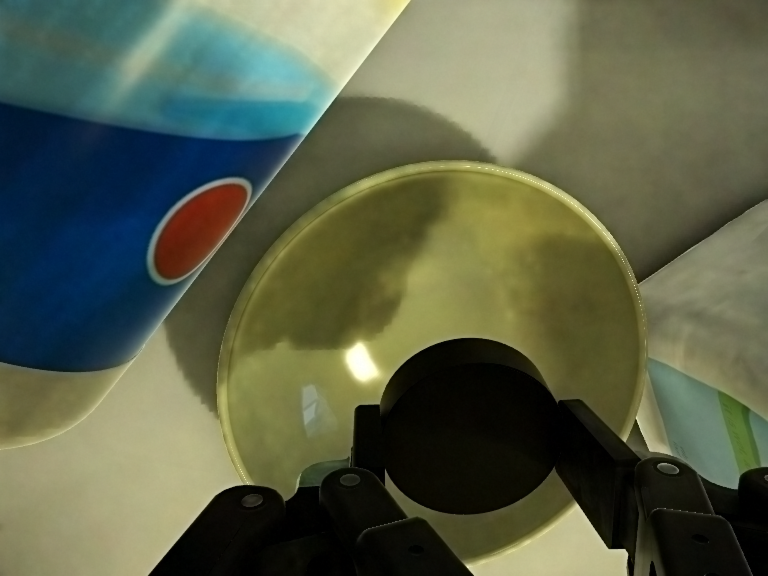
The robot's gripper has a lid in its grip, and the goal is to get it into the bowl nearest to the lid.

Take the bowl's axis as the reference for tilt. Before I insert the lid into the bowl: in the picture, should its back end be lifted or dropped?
Lifted
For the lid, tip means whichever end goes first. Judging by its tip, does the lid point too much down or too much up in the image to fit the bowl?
up
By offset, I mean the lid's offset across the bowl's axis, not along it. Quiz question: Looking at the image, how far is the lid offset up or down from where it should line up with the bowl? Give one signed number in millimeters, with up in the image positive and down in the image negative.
+1.0 mm
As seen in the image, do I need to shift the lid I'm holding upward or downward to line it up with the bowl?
downward
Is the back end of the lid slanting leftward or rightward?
It slants leftward.
